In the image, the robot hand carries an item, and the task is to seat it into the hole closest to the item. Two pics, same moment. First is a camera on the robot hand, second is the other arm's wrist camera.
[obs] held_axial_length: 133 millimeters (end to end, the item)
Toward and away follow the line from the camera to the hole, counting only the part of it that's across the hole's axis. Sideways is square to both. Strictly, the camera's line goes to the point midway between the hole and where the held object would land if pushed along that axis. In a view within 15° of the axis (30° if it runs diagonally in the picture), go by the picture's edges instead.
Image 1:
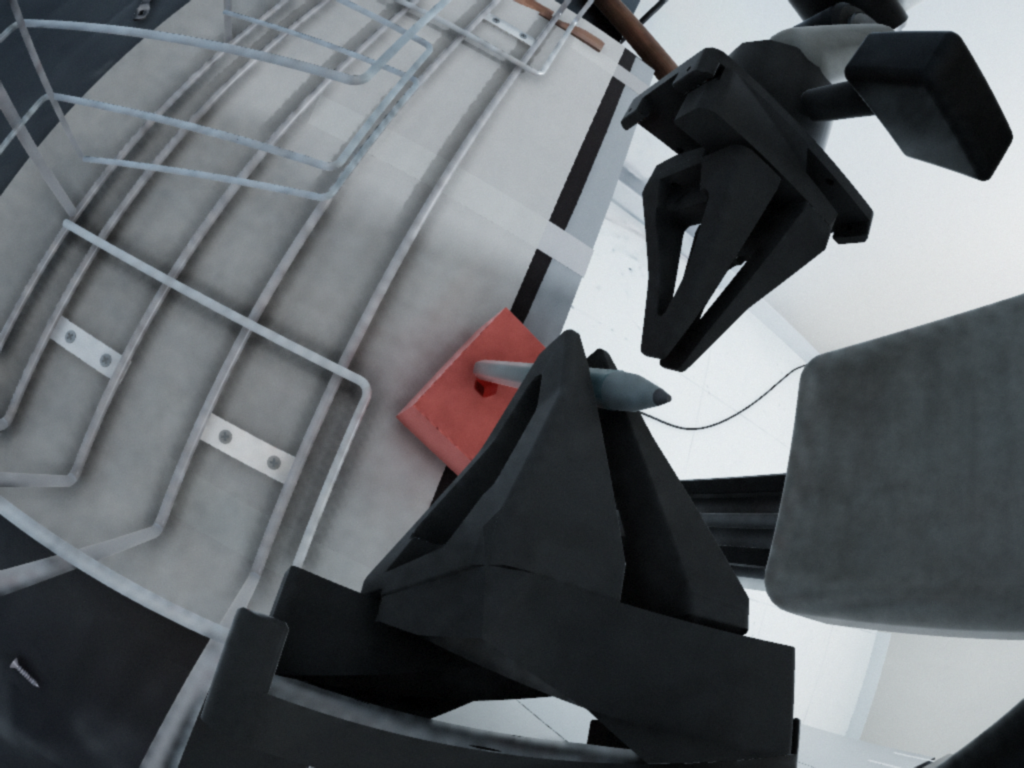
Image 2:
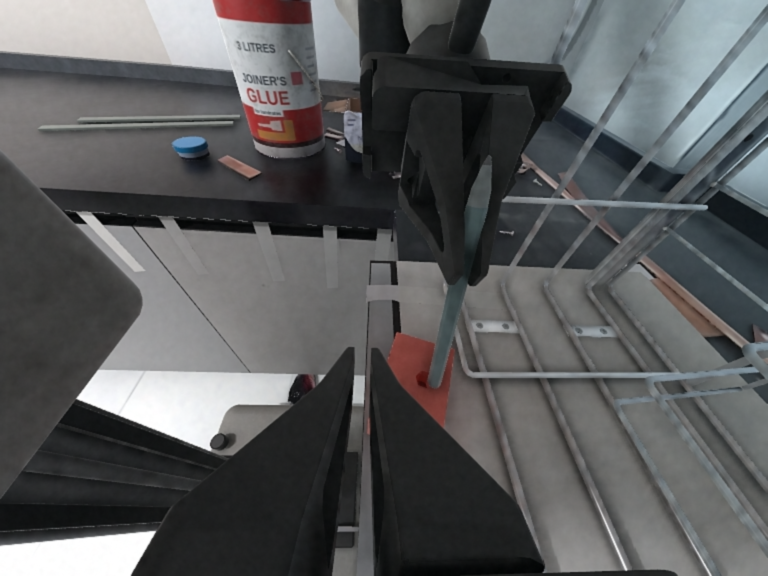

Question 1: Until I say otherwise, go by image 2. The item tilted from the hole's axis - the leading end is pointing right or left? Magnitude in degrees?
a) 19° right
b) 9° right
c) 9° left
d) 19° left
b
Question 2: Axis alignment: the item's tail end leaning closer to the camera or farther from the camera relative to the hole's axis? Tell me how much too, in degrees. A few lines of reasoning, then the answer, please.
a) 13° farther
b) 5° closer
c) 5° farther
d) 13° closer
Leading end at (433, 383)
50 mm back along its center line: (448, 325)
If it were straight, that would be at (454, 345)
The difference has a component of 17.6 px farther from the camera
At about 1.54 px/mm, that's 17.6 / 1.54 = 11.4 mm
Its tail end leans asin(11.4 / 50) = 13° that way, so its leading end points closer to the camera
Answer: a
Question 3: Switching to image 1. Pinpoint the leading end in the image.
(482, 369)
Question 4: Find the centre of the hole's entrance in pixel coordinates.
(486, 384)
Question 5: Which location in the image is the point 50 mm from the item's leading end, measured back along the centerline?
(519, 375)
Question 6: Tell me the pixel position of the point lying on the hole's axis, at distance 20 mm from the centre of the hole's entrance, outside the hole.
(504, 375)
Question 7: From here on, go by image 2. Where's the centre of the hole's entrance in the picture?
(424, 379)
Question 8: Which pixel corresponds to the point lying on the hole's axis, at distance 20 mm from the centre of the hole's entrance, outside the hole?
(430, 366)
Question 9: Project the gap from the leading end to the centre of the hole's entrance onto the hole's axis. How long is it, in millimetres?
3.5 mm
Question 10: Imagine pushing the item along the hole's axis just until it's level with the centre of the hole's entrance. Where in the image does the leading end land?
(432, 385)
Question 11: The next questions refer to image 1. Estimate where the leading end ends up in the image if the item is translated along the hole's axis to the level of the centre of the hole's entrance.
(479, 371)
